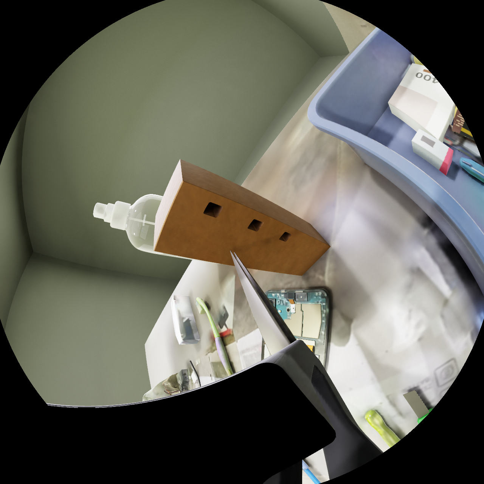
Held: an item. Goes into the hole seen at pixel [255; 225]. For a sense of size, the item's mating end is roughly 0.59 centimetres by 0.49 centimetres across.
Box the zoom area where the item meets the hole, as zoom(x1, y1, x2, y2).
zoom(160, 190, 270, 300)
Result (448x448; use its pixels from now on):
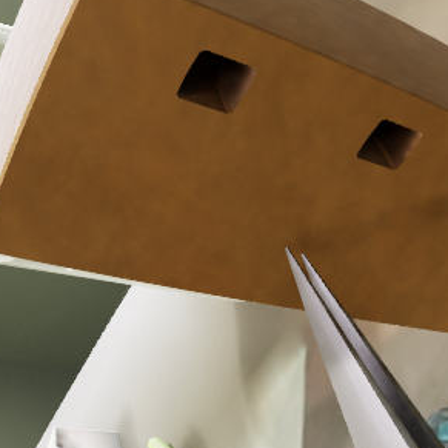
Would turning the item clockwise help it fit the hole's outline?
No.
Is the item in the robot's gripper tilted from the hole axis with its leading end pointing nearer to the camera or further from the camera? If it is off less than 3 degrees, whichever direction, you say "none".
none
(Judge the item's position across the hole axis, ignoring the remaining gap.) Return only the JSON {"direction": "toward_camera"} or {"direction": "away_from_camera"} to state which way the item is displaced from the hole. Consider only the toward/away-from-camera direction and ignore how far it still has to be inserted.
{"direction": "away_from_camera"}
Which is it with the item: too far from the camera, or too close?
Too far from the camera, 9.3 mm.
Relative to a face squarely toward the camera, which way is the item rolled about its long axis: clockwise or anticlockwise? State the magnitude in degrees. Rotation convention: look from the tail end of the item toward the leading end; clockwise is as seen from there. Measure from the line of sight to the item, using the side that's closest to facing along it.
30 degrees anticlockwise
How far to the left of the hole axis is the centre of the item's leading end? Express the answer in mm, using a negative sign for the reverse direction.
+17.0
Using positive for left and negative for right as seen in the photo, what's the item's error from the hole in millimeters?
+17.0 mm
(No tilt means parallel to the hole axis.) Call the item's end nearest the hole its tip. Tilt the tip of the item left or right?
Right
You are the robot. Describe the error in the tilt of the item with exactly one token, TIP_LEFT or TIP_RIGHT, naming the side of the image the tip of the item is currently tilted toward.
TIP_LEFT
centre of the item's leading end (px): (294, 251)
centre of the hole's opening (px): (389, 145)
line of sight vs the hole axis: 45 degrees
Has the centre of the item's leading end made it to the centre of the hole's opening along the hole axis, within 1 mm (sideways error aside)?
yes
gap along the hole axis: 0.2 mm
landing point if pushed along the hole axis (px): (294, 250)
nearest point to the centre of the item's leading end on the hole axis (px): (390, 146)
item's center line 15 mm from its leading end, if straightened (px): (332, 339)
